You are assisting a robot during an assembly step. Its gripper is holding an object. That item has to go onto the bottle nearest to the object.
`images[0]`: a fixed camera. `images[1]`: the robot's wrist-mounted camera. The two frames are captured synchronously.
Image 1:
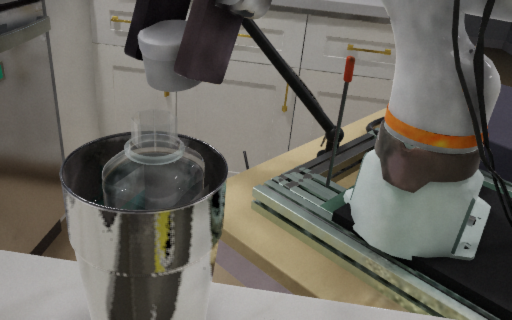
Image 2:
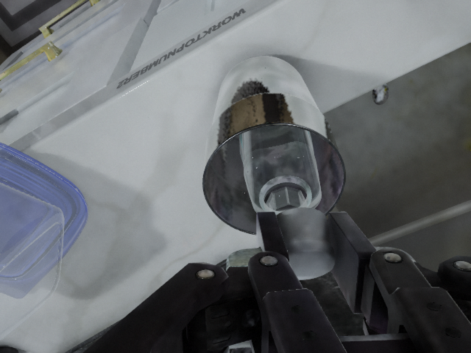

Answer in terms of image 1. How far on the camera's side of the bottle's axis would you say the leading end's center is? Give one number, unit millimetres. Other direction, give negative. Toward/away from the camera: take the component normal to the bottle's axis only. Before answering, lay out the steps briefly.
Image 1: leading end at (176, 77), bottle at (154, 117)
Image 2: leading end at (297, 223), bottle at (288, 217)
Let g be the gap along the axis, d the offset away from image 1's camera, and s the offset to the right in image 1
s ≈ 8.5 mm
In image 1 it looks 16.0 mm out along the axis: 0.92 g + 0.39 d - 0.01 s = 16.0
In image 2 it looks 2.8 mm out along the axis: 0.69 g - 0.59 d - 0.43 s = 2.8
Solving: g = 14.8 mm, d = 6.4 mm
Answer: -6.4
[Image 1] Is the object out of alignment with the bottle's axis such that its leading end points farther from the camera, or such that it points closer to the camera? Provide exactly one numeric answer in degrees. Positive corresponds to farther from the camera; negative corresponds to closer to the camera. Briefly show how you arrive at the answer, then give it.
Leading end at (176, 77)
10 mm back along its center line: (172, 53)
If it were straight, that would be at (176, 52)
The difference has a component of 1.3 px closer to the camera
At about 0.7 px/mm, that's 1.3 / 0.7 = 1.9 mm
Its tail end leans asin(1.9 / 10) = 11° that way, so its leading end points farther from the camera
Answer: 11
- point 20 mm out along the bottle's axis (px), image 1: (153, 68)
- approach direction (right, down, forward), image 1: [-0.09, 0.88, 0.47]
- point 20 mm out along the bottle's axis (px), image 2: (294, 251)
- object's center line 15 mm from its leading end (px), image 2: (303, 257)
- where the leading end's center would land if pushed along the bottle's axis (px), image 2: (293, 199)
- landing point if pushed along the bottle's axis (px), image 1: (176, 111)
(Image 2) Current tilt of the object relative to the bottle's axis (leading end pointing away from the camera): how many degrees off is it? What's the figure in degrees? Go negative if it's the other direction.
-14
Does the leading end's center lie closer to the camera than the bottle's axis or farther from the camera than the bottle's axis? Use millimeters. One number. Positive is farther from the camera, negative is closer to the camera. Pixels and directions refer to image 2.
-10.1
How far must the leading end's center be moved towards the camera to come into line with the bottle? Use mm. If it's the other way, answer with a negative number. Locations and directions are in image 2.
-10.1
